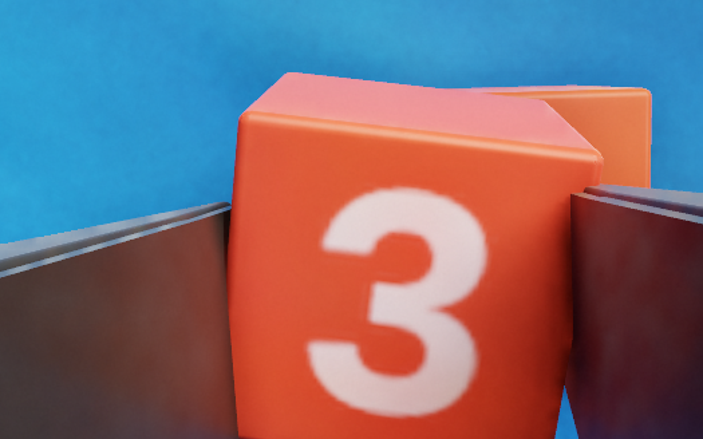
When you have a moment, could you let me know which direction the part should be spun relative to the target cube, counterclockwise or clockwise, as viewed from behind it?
Counterclockwise
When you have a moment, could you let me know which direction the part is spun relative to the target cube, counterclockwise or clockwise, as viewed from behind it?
Clockwise
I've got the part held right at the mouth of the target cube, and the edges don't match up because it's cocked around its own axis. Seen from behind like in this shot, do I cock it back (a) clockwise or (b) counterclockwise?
b
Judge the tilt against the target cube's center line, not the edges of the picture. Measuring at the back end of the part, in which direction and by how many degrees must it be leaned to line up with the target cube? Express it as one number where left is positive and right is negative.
-7°
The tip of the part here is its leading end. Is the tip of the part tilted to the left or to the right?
The tip is tilted to the right.
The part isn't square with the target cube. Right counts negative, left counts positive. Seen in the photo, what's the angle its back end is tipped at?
7°
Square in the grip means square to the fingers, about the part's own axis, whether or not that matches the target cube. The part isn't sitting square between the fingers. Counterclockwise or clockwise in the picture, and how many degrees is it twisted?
Clockwise, 10°
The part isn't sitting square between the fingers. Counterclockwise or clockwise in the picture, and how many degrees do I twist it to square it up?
Counterclockwise, 10°
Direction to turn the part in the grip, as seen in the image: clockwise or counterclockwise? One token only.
counterclockwise
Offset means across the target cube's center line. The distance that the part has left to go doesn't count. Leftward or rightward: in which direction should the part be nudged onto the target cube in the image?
Rightward
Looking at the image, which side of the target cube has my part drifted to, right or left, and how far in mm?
Left, 17.1 mm
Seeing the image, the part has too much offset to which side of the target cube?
The left
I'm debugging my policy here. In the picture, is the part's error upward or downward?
Upward
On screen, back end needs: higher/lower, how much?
Higher, 7°
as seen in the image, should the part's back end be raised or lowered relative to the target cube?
it should be raised.
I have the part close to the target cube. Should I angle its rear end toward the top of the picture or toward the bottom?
Top
